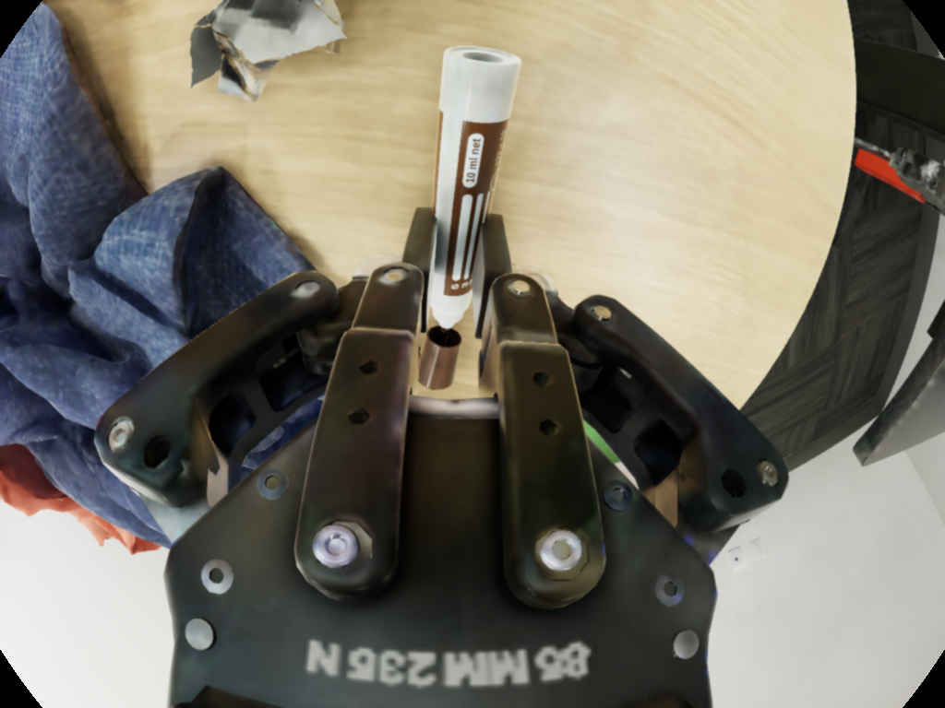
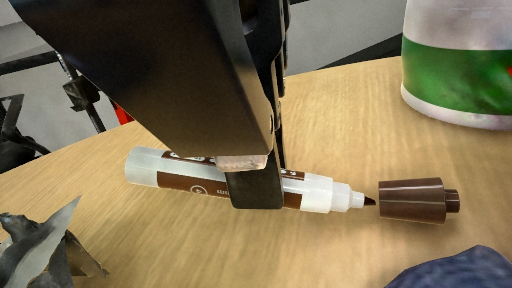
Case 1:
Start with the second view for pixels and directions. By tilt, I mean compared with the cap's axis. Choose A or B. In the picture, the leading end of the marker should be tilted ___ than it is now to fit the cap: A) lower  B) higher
B

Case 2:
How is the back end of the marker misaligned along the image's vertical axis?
Tilted up

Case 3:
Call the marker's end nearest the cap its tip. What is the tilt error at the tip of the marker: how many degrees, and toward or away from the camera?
17.5° away from the camera

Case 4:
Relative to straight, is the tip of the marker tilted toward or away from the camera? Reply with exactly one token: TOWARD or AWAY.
AWAY

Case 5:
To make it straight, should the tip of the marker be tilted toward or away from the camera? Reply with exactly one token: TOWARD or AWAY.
TOWARD

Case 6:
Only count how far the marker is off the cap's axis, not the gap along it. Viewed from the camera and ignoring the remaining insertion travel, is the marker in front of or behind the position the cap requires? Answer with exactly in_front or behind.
behind

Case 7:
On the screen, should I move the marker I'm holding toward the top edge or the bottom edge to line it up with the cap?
top
